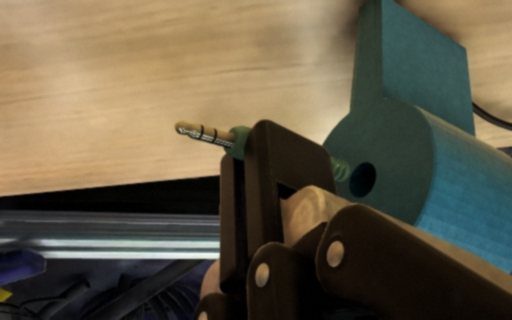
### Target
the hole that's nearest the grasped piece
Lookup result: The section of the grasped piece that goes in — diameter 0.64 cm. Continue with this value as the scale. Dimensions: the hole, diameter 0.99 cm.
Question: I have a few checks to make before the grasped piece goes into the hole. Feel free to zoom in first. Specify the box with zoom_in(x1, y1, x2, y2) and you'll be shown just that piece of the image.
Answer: zoom_in(310, 130, 410, 230)
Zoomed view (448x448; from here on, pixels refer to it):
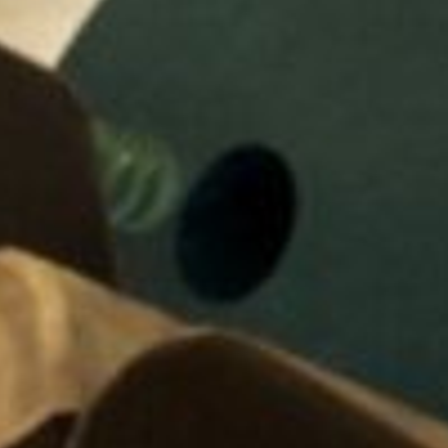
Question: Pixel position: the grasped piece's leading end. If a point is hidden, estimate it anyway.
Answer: (144, 184)
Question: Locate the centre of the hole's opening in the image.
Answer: (234, 223)
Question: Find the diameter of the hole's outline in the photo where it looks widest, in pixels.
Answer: 166
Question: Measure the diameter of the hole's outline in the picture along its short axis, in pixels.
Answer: 112
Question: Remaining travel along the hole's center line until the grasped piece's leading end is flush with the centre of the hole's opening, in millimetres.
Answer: 5.1 mm
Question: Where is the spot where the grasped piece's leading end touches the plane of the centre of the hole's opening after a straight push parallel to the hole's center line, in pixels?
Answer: (205, 209)
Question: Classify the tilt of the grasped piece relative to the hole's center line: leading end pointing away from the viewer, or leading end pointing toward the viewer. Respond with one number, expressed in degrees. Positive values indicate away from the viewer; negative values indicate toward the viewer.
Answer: 4.9
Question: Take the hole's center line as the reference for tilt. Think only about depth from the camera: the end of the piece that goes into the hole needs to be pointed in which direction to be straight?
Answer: Toward the camera
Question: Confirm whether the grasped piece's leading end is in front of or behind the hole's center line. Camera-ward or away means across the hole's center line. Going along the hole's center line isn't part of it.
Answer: Behind
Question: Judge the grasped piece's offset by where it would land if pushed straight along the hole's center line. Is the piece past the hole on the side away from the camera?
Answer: Yes
